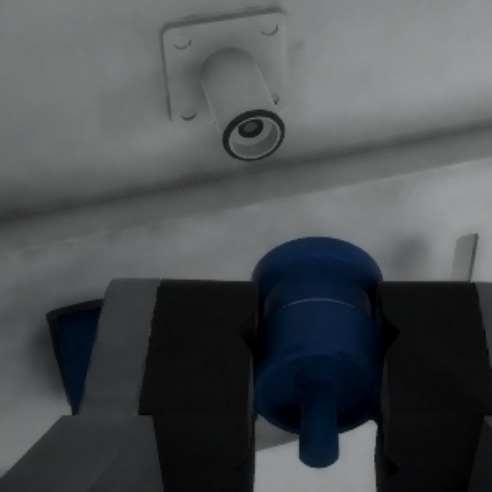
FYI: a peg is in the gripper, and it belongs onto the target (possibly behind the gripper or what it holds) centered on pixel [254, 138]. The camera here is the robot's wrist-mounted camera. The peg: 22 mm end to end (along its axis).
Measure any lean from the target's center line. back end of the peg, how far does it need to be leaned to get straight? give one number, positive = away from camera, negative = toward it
+8.8°

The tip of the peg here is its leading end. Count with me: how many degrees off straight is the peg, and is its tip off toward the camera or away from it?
8.8 degrees, away from the camera.

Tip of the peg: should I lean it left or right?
Left.

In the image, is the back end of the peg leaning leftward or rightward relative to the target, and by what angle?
Leftward, 15.1°
